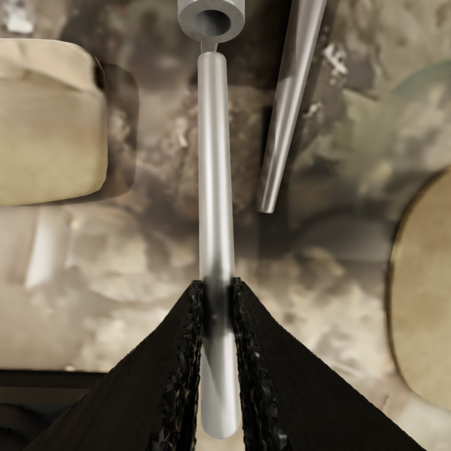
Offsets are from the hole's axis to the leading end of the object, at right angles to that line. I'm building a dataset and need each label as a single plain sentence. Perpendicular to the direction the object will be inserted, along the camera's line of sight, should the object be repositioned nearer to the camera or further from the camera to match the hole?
It should be repositioned nearer to the camera.
